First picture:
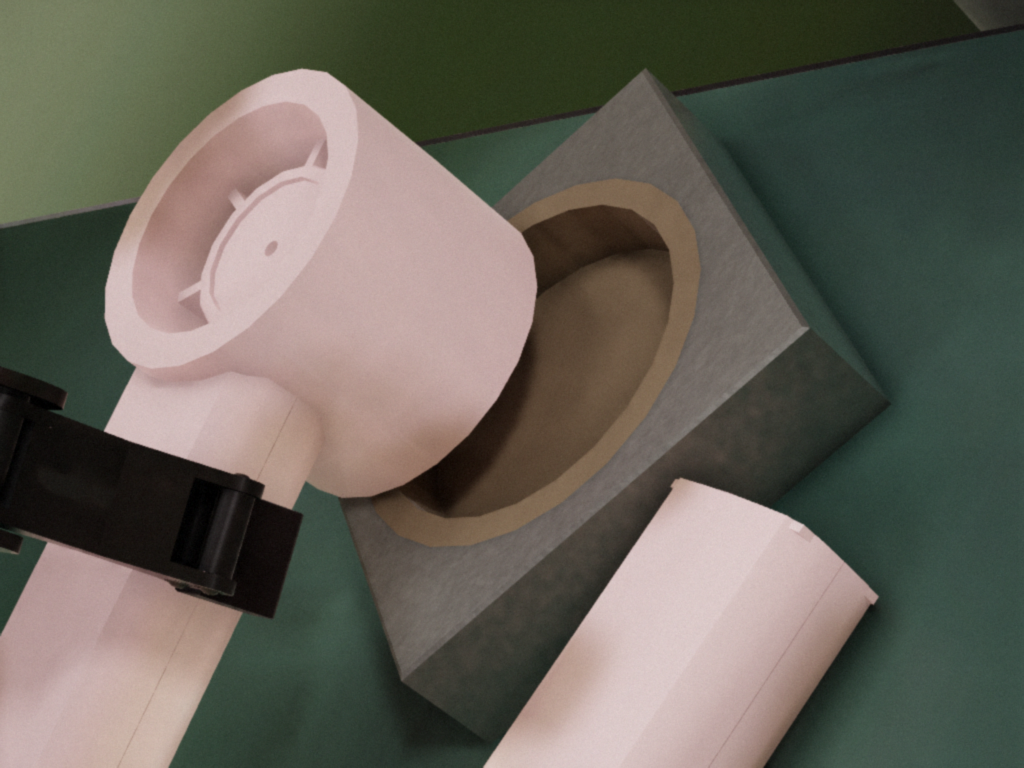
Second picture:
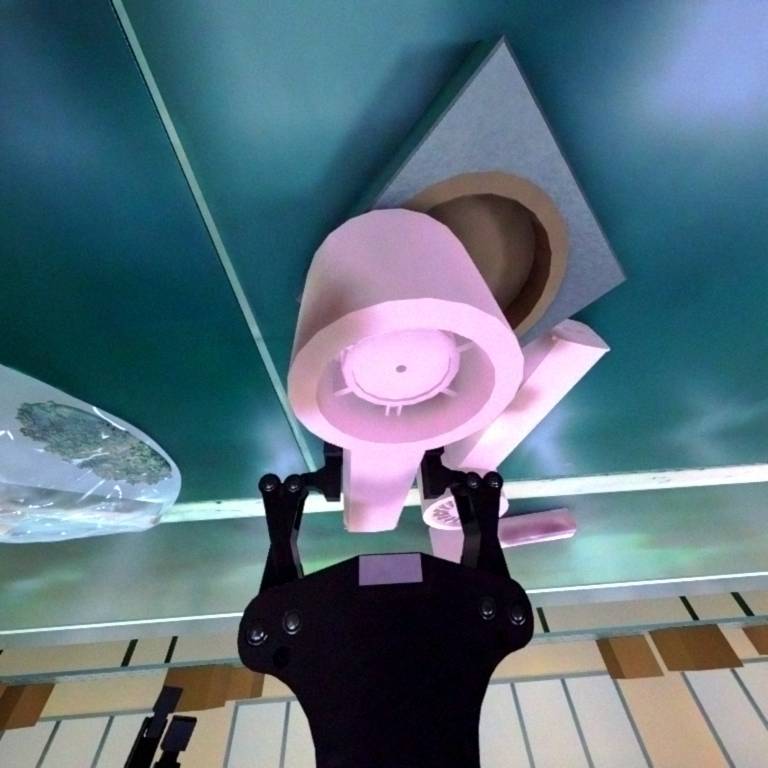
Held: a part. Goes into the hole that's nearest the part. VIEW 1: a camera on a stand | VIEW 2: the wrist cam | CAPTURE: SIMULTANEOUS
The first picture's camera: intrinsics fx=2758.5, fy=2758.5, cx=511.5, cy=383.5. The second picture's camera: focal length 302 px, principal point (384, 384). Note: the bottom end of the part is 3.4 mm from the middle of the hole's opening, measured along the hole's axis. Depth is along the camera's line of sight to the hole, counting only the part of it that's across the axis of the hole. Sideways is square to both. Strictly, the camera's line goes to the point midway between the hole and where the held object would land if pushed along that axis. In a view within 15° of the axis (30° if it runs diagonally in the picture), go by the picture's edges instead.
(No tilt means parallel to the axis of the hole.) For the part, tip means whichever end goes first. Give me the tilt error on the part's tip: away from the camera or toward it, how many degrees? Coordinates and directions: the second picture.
Toward the camera, 2.7°

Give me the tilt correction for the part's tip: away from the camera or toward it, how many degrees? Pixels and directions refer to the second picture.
Away from the camera, 2.7°

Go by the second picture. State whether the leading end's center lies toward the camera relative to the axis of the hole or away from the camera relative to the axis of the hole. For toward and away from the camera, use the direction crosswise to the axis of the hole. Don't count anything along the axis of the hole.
Toward

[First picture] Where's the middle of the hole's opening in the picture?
(525, 358)

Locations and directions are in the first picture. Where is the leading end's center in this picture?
(410, 353)

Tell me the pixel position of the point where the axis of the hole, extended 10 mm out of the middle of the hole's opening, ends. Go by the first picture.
(489, 327)

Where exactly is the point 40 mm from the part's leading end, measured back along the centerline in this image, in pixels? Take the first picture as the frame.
(259, 239)

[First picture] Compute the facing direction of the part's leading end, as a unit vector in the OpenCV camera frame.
[0.64, 0.49, 0.59]

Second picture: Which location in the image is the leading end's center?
(389, 297)

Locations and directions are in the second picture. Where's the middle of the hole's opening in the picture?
(461, 291)

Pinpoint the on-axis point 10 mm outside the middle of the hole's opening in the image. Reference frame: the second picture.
(468, 305)

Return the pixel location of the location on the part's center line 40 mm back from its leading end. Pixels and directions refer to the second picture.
(402, 376)

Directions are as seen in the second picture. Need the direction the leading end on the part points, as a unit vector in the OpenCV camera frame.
[-0.08, -0.75, 0.66]

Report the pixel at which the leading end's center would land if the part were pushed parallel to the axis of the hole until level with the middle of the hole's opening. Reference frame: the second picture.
(389, 292)

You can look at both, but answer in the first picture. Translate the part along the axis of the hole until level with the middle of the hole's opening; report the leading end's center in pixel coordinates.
(422, 363)

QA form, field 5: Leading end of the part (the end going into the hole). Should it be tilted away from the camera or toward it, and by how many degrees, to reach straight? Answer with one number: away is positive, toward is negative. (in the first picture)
-2.1°

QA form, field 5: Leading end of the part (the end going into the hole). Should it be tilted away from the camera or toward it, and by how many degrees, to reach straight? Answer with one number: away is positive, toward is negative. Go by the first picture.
-2.1°
